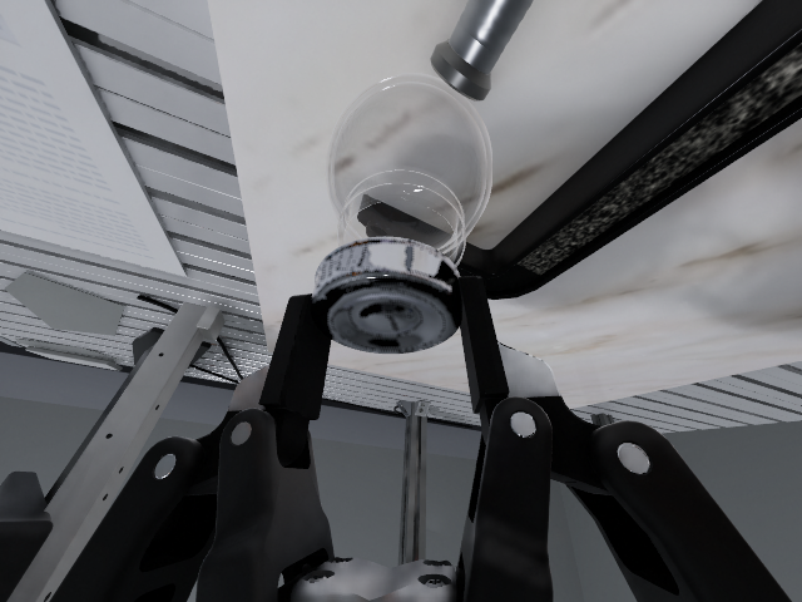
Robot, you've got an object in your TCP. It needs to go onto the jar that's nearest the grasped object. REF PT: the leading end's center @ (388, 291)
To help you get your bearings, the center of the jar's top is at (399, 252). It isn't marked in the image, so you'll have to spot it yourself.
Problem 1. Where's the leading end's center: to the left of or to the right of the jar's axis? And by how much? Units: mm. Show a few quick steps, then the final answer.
Leading end at (388, 291), jar at (399, 252)
Gap along the axis ≈ 13.6 mm
Pushed straight on, it lands at (392, 264)
Its miss has a component of 5.8 px to the left
Scale that way ≈ 2.58 px/mm
Offset = 5.8 / 2.58 = 2.2 mm
Answer: 2.2 mm left
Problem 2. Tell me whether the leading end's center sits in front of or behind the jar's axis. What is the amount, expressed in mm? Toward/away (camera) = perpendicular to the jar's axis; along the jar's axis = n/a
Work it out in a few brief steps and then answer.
Leading end at (388, 291), jar at (399, 252)
Gap along the axis ≈ 13.6 mm
Pushed straight on, it lands at (392, 264)
Its miss has a component of 12.8 px away from the viewer
Scale that way ≈ 1.79 px/mm
Offset = 12.8 / 1.79 = 7.2 mm
Answer: 7.2 mm behind
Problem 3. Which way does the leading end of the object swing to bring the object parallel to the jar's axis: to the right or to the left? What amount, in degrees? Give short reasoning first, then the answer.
Leading end at (388, 291)
10 mm back along its center line: (387, 314)
If it were straight, that would be at (385, 314)
The difference has a component of 2.1 px to the right
At about 2.88 px/mm, that's 2.1 / 2.88 = 0.7 mm
Its back end leans asin(0.7 / 10) = 4° that way, so its leading end points to the left
Answer: 4° right
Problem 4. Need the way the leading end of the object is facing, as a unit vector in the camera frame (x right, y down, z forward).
[0.01, -0.82, 0.58]
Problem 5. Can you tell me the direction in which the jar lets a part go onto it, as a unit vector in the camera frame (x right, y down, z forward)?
[0.08, -0.82, 0.56]
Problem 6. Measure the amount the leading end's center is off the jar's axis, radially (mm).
7.5
